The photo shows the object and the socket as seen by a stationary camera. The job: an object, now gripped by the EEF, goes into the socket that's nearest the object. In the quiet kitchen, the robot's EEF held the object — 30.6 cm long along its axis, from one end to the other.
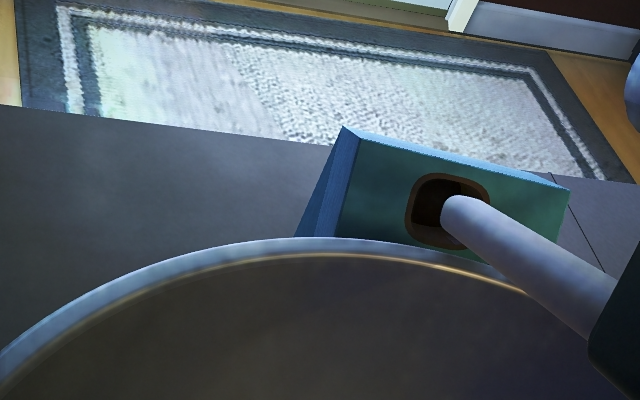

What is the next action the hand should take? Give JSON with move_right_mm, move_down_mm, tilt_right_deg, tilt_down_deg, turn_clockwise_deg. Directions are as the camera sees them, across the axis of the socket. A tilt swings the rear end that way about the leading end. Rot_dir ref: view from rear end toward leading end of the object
{"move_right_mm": -1.1, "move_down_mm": 1.2, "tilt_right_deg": 0, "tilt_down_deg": -1, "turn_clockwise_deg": 0}
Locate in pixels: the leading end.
[463, 215]
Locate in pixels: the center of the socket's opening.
[447, 211]
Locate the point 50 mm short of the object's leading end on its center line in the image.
[533, 271]
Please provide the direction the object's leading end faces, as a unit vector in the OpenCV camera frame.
[-0.10, -0.18, 0.98]
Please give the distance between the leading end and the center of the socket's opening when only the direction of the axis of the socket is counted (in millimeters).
11.5 mm
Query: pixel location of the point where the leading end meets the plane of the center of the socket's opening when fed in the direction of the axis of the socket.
[451, 206]
